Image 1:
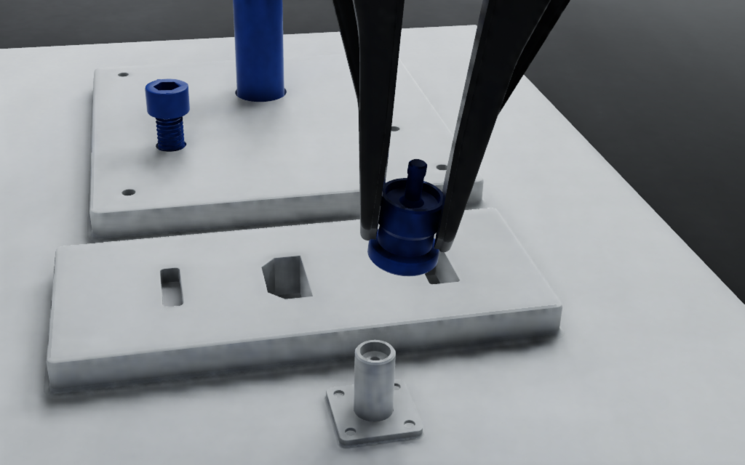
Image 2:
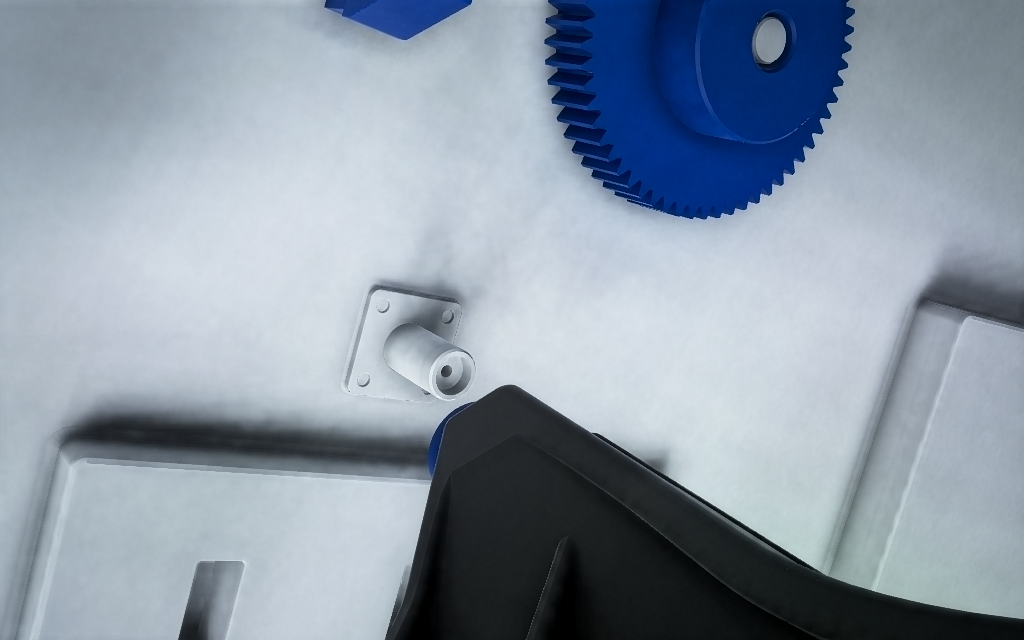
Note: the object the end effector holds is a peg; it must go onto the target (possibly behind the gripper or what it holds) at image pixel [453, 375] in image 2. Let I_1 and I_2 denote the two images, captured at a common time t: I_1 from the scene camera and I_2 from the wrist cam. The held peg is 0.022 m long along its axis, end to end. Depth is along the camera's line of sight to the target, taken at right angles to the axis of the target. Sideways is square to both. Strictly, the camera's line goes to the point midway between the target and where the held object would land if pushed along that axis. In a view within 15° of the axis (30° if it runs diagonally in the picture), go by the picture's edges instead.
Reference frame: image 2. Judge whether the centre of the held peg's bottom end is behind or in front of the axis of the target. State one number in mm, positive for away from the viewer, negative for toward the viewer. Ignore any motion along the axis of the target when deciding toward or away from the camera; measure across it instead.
-4.0
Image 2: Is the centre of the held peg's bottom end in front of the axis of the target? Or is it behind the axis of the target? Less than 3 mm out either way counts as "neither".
in front
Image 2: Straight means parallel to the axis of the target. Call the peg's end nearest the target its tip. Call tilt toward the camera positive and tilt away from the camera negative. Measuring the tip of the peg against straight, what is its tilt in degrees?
-6°
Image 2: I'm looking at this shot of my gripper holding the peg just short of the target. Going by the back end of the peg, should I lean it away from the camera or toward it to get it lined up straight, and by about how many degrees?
Away from the camera, 6°
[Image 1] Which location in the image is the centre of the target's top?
(375, 351)
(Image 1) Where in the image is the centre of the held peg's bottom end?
(402, 256)
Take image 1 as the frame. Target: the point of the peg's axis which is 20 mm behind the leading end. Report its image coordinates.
(416, 170)
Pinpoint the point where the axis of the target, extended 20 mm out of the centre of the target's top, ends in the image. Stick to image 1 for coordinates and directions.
(377, 267)
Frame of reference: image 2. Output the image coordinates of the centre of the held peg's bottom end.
(473, 450)
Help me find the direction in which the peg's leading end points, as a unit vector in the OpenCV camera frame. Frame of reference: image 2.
[-0.50, -0.18, 0.84]
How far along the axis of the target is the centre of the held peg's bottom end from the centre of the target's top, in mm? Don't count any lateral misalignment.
18.3 mm
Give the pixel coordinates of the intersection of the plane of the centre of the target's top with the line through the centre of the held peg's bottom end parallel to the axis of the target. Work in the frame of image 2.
(408, 407)
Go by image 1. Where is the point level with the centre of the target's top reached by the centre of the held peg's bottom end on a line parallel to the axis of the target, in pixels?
(399, 331)
